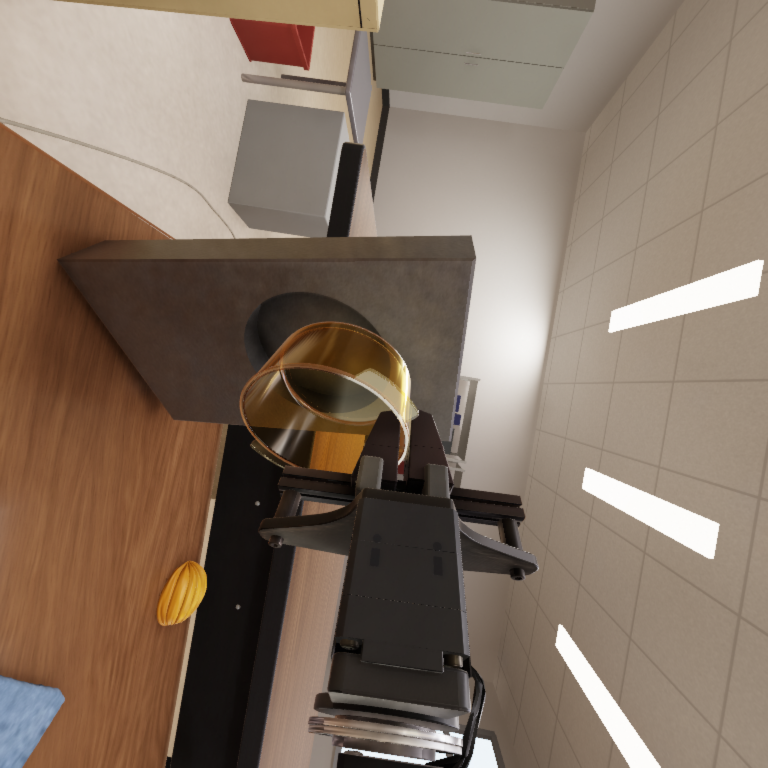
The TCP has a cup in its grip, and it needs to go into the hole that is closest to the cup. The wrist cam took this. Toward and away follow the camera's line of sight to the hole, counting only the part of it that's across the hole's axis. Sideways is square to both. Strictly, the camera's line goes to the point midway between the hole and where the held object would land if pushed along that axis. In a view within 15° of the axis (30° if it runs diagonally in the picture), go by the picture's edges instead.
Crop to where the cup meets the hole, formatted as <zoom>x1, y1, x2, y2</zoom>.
<zoom>200, 200, 590, 590</zoom>
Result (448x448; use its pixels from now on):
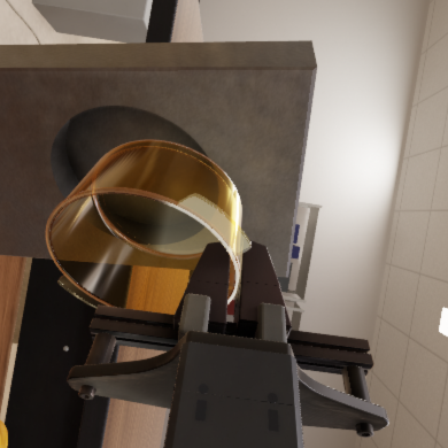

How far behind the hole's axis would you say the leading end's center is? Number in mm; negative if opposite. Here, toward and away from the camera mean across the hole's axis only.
0

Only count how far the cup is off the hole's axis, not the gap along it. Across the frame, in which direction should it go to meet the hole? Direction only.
left

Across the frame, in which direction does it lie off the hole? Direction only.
right
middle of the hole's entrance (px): [134, 185]
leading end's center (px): [166, 205]
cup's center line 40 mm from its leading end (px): [142, 266]
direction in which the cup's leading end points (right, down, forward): [0.17, -0.66, 0.73]
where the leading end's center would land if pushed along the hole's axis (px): [168, 200]
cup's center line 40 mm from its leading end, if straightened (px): [144, 265]
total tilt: 2°
